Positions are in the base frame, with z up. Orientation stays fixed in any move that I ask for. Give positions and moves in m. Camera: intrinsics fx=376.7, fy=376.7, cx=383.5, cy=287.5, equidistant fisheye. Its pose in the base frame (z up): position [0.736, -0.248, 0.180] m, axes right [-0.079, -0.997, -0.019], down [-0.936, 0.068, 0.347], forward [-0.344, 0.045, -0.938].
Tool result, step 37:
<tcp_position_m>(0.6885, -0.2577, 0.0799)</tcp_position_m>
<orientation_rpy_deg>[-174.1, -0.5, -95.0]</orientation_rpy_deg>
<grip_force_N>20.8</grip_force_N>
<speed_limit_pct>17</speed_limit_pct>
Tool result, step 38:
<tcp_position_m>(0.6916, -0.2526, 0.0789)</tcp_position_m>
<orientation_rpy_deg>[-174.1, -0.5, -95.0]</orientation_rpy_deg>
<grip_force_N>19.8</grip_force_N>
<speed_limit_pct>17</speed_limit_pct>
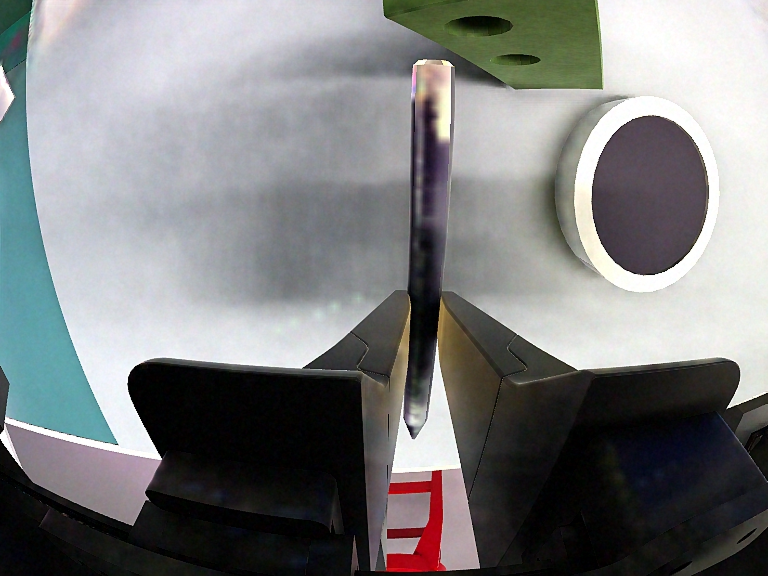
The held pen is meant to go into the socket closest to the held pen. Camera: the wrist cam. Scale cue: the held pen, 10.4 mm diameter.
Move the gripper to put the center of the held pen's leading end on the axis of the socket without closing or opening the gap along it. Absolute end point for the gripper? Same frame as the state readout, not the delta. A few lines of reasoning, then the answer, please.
Now at (0.6916, -0.2526, 0.0789)
Move by (-0.0001, -0.0107, 0.0014)
x: 0.6916 - 0.0001 = 0.6915
y: -0.2526 - 0.0107 = -0.2633
z: 0.0789 + 0.0014 = 0.0803
=> (0.6915, -0.2633, 0.0803)
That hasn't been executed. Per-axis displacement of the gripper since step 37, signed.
(0.0031, 0.0051, -0.0010)
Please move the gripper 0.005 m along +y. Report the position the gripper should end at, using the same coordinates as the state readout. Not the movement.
(0.6916, -0.2476, 0.0789)
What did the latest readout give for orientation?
[-174.1, -0.5, -95.0]
